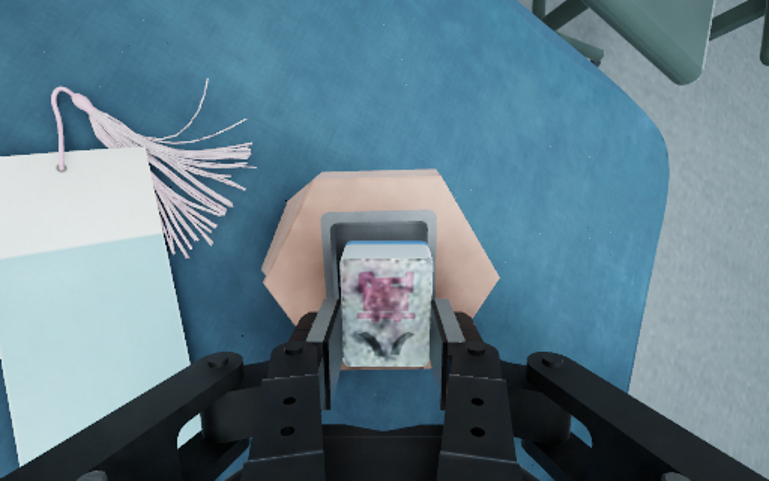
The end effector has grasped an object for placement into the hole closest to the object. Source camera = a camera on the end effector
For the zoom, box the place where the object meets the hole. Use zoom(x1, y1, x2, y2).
zoom(250, 150, 500, 400)
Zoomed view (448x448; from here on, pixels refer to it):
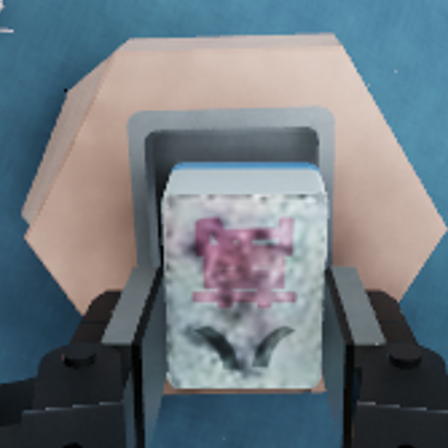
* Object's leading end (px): x=245, y=253
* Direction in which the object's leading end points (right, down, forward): [0.01, -0.28, 0.96]
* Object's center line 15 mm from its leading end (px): x=244, y=282
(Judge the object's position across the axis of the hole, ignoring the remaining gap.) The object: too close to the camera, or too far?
Too far
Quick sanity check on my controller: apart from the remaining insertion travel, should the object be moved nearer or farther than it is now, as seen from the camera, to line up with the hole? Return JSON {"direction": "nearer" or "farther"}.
{"direction": "nearer"}
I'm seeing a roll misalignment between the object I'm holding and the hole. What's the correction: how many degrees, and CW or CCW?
2° CCW
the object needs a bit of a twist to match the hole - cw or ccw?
ccw
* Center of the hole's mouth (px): x=234, y=234
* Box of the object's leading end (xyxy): [171, 161, 319, 339]
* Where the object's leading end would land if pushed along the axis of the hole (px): x=245, y=253
